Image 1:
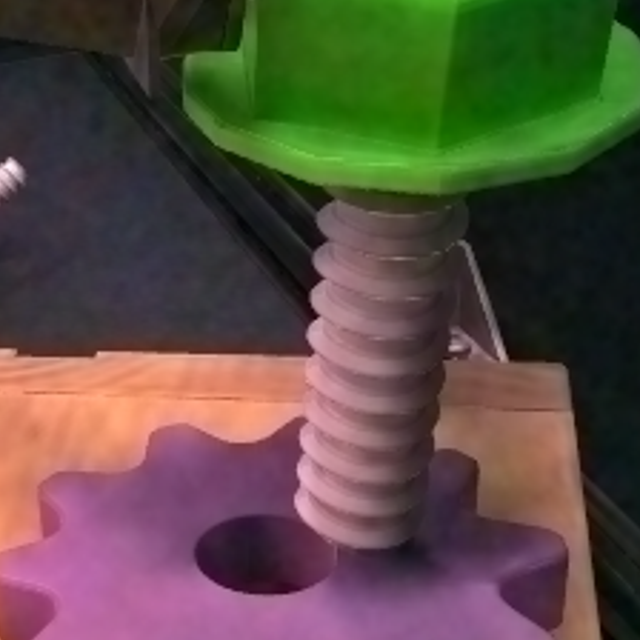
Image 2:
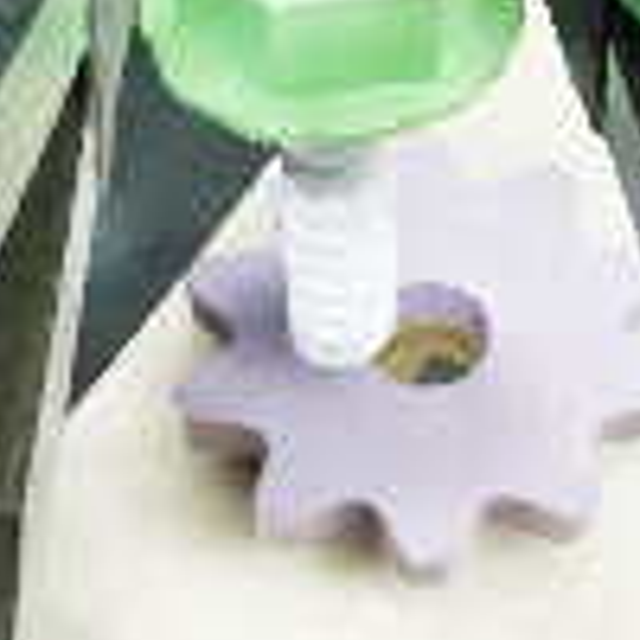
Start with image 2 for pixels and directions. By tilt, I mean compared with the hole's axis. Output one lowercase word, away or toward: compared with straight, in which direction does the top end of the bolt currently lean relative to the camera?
away
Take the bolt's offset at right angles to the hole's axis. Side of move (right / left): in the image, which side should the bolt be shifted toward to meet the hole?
Right
